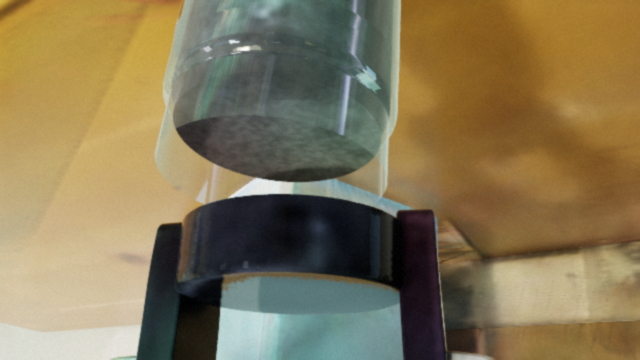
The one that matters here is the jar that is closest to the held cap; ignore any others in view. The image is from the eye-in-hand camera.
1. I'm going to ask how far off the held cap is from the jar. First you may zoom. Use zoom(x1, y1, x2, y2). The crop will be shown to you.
zoom(40, 0, 400, 360)
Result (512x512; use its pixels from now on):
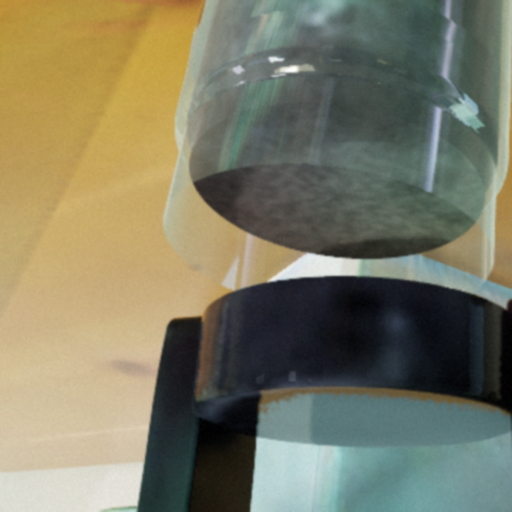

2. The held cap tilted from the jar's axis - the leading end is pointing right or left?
left

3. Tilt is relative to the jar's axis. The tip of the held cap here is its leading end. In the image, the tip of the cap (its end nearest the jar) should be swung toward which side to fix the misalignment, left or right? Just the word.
right

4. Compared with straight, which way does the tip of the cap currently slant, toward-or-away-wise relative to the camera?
Toward the camera

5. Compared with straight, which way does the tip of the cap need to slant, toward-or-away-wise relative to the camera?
Away from the camera

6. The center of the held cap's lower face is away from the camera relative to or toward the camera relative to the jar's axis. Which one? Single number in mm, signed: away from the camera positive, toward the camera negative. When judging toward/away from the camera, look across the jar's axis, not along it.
20.1

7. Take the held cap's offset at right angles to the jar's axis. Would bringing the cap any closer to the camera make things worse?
No
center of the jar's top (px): [337, 193]
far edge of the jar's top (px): [333, 257]
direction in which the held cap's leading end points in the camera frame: [0.03, -0.92, 0.38]
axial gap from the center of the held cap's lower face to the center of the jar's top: 10.1 mm
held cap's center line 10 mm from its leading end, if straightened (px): [355, 399]
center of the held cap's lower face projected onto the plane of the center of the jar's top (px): [369, 266]
